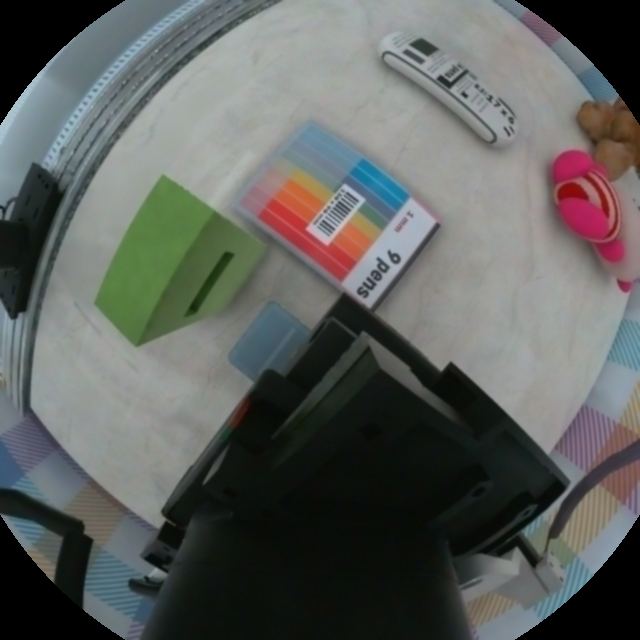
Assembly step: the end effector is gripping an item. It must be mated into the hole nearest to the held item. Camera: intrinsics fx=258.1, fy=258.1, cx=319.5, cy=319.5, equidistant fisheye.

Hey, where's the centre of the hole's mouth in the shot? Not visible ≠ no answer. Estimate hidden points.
[208, 284]
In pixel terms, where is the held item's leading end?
[249, 328]
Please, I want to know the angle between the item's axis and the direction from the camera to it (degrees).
80°
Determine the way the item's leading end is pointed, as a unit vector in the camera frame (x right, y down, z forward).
[-0.79, -0.62, -0.01]
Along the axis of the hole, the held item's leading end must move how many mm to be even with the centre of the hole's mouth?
31 mm
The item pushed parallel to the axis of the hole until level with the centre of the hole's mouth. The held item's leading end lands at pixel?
[203, 292]
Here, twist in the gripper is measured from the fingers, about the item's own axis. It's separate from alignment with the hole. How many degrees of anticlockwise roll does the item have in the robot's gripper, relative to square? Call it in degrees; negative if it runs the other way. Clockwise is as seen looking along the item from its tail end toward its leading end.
-17
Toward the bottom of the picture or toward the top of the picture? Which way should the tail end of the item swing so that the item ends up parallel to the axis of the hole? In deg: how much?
Up, 2°
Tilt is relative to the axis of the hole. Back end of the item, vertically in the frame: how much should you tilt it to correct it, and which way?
2°, up
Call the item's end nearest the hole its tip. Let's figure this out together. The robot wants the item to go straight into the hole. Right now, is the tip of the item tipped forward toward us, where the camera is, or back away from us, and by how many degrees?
Back away from us, 6 degrees.
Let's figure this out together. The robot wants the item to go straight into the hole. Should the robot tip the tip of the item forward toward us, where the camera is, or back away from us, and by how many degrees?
Forward toward us, 6 degrees.
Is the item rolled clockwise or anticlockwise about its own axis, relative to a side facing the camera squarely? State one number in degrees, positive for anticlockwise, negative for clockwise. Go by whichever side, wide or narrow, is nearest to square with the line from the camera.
7
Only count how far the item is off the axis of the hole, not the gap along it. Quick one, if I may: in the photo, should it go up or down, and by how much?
Up, 5 mm
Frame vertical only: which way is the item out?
Toward the bottom
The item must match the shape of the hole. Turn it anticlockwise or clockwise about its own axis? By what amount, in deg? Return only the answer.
Anticlockwise, 11°
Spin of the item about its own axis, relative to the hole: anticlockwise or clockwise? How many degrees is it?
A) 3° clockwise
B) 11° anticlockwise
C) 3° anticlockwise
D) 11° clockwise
D
